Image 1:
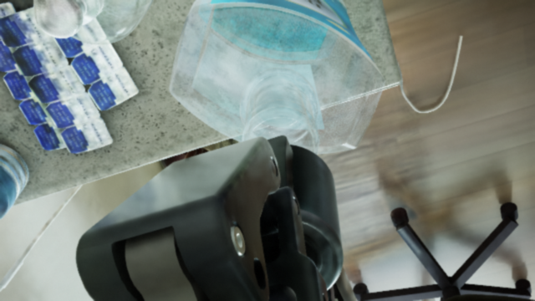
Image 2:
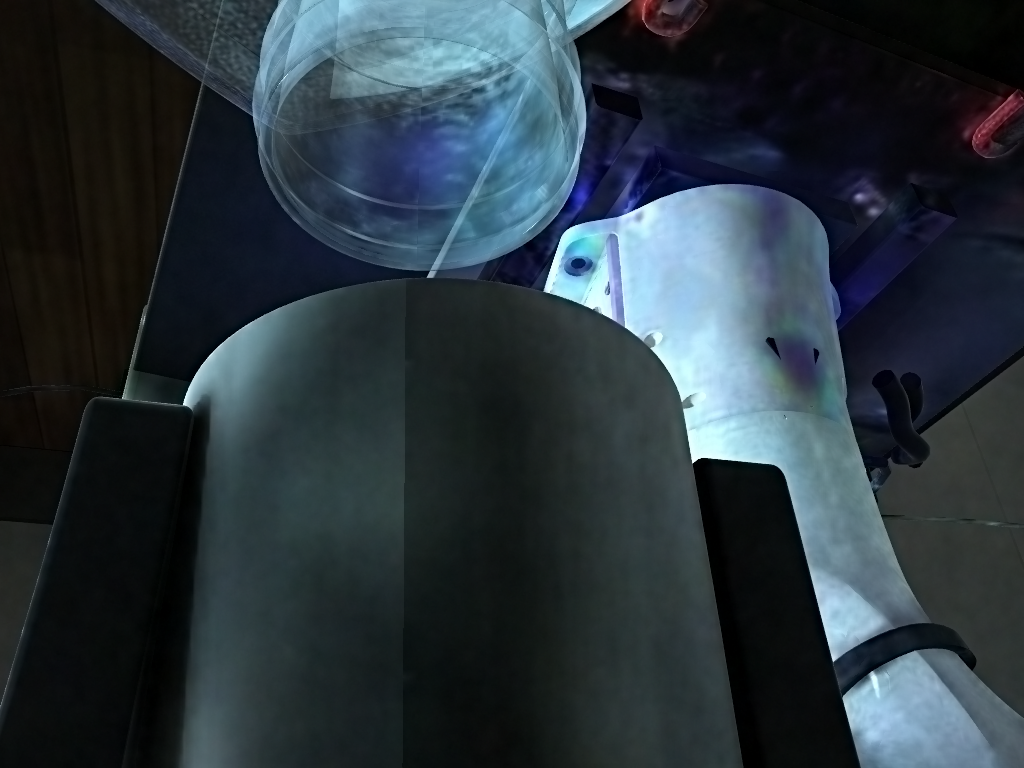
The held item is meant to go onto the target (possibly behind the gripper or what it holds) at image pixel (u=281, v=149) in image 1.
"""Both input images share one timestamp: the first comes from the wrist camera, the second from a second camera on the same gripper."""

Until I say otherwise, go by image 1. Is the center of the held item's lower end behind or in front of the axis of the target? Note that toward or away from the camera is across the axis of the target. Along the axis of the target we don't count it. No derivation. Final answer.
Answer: in front

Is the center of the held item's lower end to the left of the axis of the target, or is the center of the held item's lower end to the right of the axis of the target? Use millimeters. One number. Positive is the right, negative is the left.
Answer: -0.3

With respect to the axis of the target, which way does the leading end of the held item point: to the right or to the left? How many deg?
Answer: right, 1°
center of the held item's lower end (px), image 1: (282, 190)
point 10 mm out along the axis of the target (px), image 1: (281, 160)
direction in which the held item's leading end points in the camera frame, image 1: [0.02, -0.50, 0.87]
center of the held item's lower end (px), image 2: (437, 441)
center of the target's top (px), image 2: (420, 165)
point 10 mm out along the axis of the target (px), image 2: (419, 230)
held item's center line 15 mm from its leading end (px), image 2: (439, 598)
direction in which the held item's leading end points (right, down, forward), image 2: [-0.05, -0.79, 0.62]
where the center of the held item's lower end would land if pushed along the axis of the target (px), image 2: (439, 170)
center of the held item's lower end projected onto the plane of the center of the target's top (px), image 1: (280, 145)

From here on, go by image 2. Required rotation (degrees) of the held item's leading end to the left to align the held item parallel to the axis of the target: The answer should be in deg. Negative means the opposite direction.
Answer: -1

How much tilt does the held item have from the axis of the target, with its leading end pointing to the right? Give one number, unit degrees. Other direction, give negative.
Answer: -1
